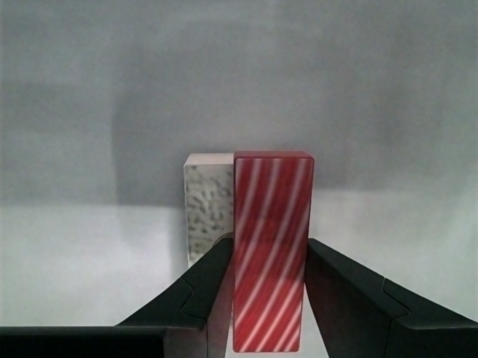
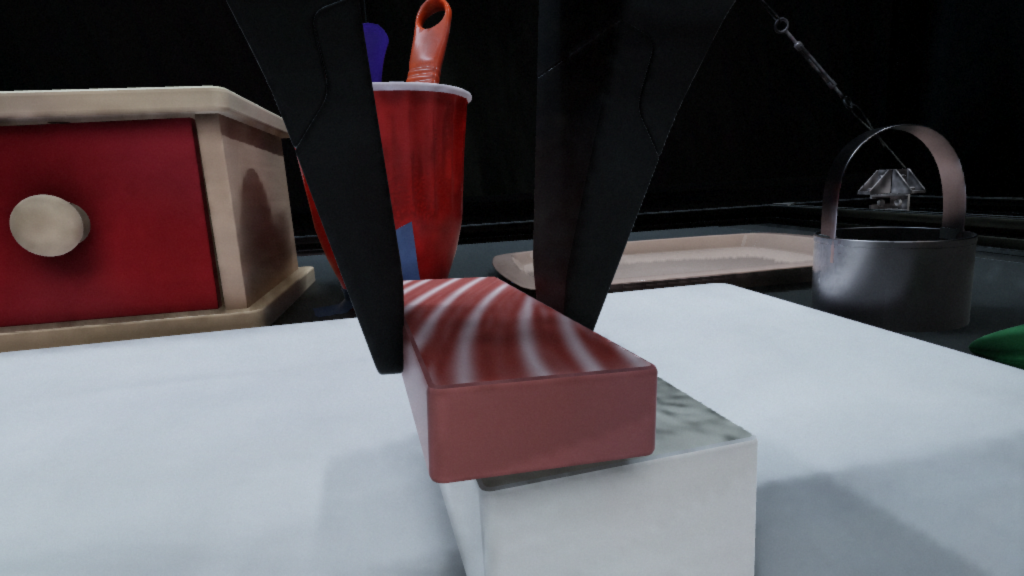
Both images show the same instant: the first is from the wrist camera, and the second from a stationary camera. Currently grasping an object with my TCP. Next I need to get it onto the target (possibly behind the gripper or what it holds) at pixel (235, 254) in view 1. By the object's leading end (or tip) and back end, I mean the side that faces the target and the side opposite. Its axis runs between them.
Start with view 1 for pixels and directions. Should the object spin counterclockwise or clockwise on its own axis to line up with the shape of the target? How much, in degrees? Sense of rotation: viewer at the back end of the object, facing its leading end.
Counterclockwise, 0.2°

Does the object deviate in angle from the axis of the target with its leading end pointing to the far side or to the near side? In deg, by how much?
Near side, 0.3°

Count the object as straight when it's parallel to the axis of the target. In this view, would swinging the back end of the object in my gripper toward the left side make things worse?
Yes
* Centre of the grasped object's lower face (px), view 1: (266, 248)
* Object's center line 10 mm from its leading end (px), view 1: (269, 263)
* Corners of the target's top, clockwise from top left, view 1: (182, 164), (287, 162), (279, 328), (190, 333)
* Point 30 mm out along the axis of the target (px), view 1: (242, 308)
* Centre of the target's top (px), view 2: (538, 368)
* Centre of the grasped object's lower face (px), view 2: (477, 373)
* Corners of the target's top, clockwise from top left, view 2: (413, 332), (565, 314), (763, 431), (479, 486)
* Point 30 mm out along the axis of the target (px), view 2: (530, 196)
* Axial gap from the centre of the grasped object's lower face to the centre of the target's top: 1.5 mm
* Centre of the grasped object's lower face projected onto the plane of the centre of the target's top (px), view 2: (478, 382)
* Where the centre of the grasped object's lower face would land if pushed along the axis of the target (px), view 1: (265, 246)
